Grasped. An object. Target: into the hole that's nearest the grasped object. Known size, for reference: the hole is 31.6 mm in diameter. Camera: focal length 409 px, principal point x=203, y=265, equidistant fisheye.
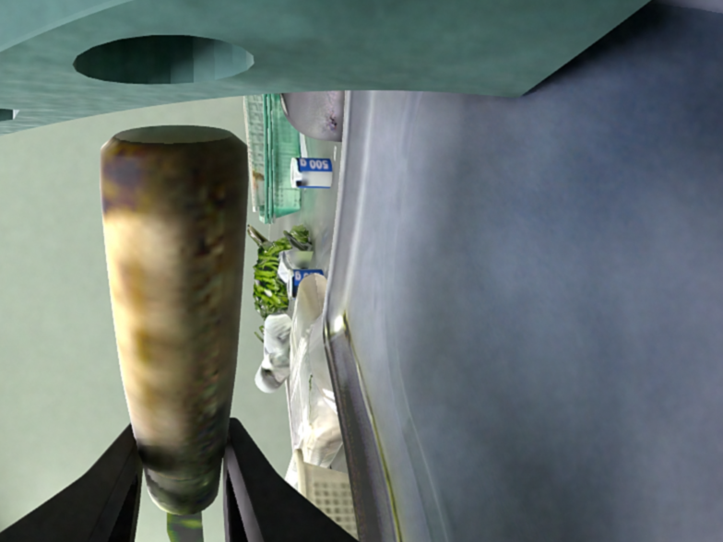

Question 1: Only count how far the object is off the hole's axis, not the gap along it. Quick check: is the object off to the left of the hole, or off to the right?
It's off to the right.
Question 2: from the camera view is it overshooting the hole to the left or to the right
to the right
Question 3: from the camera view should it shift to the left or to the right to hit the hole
to the left
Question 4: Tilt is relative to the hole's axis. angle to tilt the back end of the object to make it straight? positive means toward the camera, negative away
+15°
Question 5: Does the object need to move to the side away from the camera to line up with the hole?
Yes
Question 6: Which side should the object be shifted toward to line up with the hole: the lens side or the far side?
the far side
